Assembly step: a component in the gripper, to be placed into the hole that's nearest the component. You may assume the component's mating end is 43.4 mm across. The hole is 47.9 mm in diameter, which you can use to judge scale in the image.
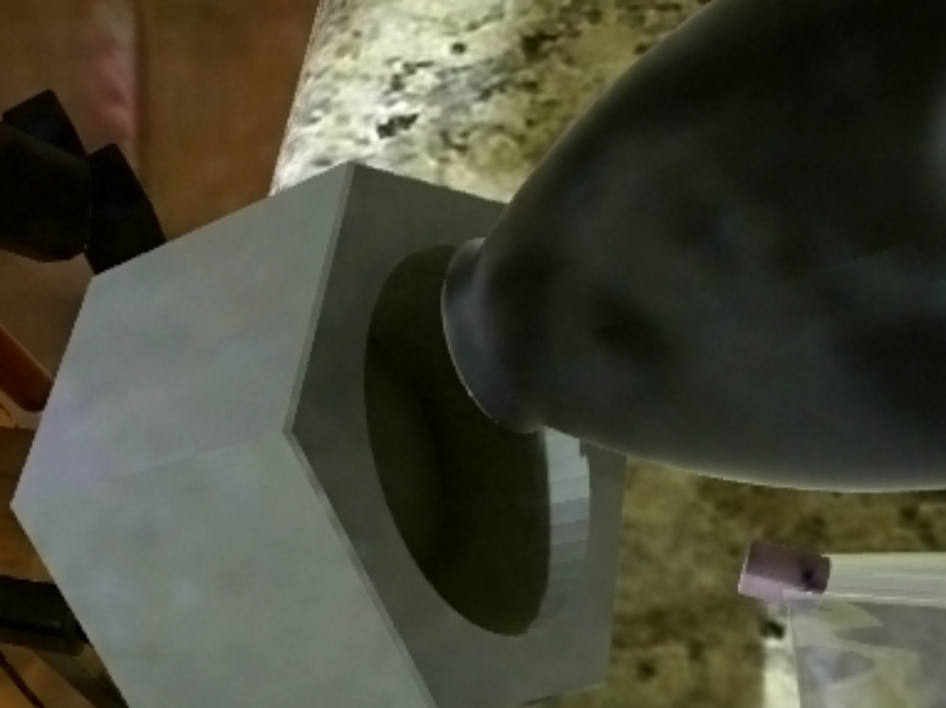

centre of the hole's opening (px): (488, 436)
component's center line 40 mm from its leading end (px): (846, 227)
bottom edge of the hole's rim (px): (540, 628)
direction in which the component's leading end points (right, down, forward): [-0.68, 0.21, 0.71]
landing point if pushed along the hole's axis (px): (476, 343)
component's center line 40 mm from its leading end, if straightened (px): (848, 233)
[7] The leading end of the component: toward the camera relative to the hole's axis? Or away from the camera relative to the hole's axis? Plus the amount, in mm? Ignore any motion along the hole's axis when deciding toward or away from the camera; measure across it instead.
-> away, 3.0 mm
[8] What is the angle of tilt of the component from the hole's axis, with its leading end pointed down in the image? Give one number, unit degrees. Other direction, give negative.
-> 1
